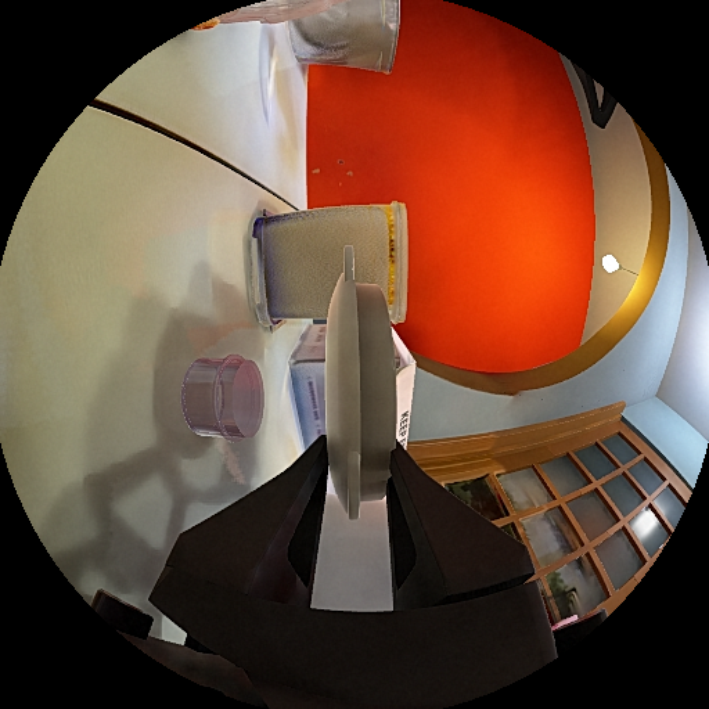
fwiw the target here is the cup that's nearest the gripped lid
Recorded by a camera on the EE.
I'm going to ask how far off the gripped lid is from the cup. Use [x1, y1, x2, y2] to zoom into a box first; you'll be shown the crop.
[160, 300, 430, 570]
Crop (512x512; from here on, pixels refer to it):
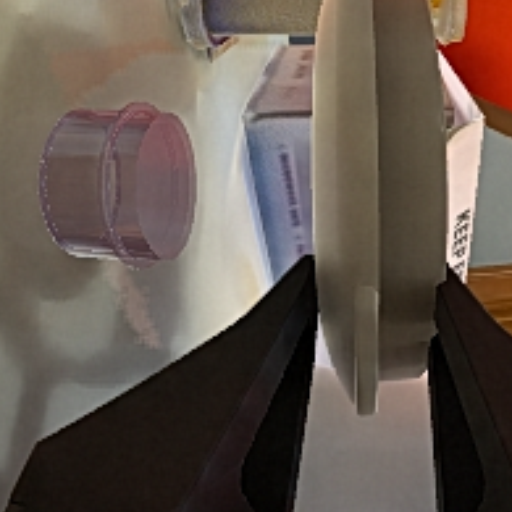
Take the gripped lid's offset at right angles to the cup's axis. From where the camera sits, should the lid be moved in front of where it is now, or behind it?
in front
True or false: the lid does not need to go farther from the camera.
True
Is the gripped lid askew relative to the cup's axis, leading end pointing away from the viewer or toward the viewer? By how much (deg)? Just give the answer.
3 degrees toward
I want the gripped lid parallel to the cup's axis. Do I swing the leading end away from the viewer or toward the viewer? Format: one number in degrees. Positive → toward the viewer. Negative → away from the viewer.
-3
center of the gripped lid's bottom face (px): (323, 175)
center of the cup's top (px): (170, 186)
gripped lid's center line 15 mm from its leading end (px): (371, 174)
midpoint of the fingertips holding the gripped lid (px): (373, 276)
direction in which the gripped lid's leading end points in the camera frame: [-1.00, 0.01, -0.05]
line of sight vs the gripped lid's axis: 87 degrees
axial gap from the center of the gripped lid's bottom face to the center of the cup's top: 38.9 mm
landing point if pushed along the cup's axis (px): (204, 175)
